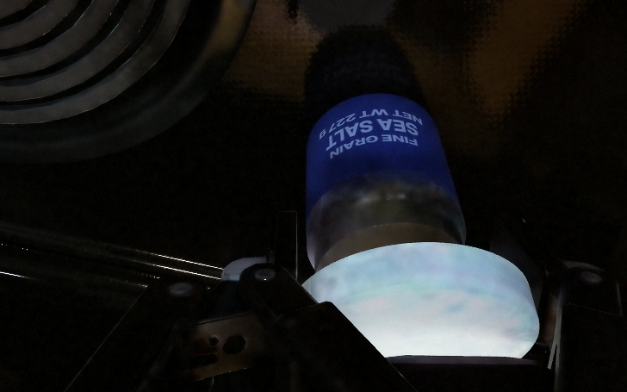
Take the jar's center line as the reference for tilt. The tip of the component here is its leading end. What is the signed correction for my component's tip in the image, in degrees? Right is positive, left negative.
-2°

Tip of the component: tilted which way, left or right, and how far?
2° to the right

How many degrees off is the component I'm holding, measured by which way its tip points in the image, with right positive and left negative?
2°

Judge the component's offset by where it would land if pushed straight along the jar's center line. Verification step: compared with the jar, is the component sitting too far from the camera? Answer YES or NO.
NO

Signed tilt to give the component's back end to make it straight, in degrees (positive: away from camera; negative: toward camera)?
-7°

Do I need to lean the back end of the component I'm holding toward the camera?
Yes.

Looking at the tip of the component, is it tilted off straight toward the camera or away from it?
Toward
